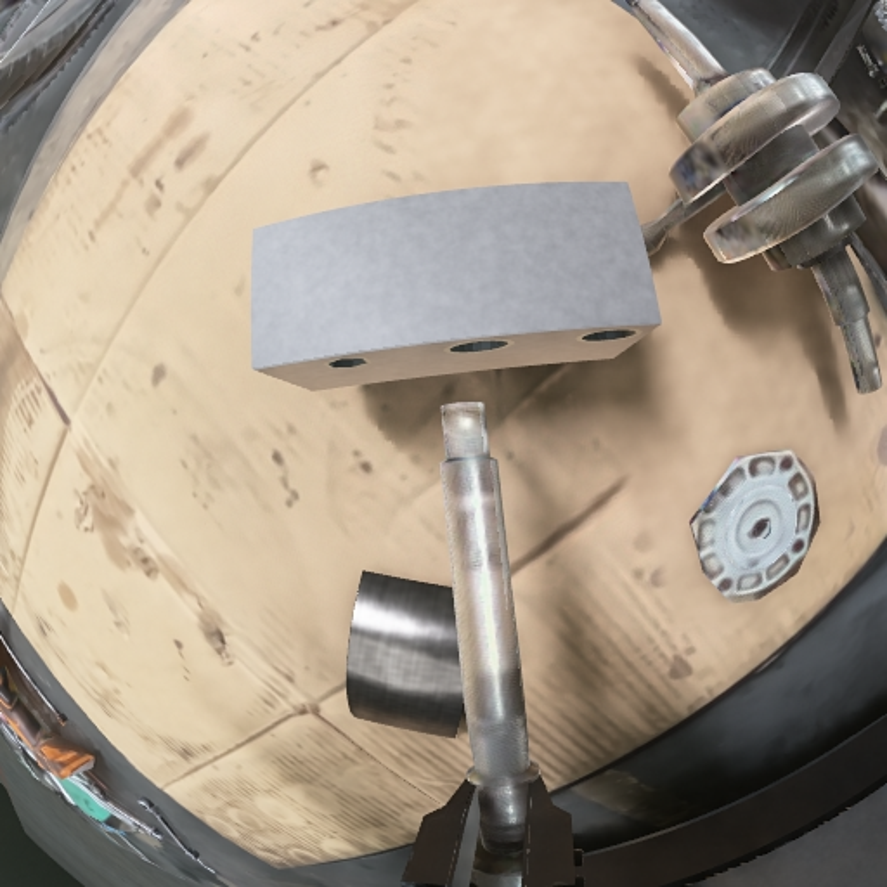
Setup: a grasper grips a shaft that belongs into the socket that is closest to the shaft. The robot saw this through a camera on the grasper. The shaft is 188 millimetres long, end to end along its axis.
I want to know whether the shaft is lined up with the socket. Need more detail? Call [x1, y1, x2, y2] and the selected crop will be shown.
[230, 240, 630, 640]
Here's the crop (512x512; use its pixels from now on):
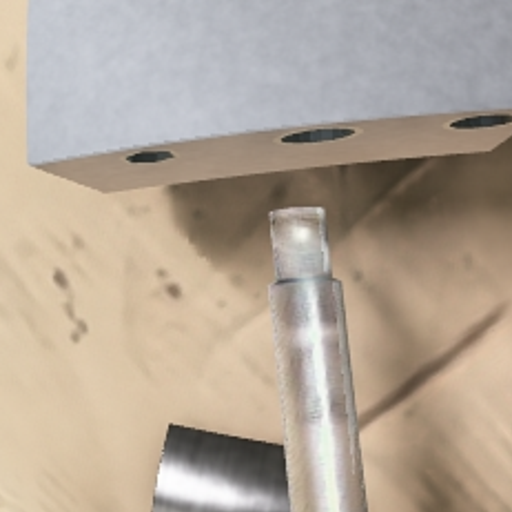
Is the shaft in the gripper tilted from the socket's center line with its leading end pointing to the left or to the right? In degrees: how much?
0°
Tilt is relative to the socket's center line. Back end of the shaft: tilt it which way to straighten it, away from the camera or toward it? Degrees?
Away from the camera, 4°
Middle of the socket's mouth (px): (318, 136)
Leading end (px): (296, 210)
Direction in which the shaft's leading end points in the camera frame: [-0.10, -0.99, 0.09]
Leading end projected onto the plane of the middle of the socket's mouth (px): (289, 137)
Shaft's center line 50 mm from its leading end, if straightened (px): (318, 431)
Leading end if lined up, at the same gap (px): (326, 207)
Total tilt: 4°
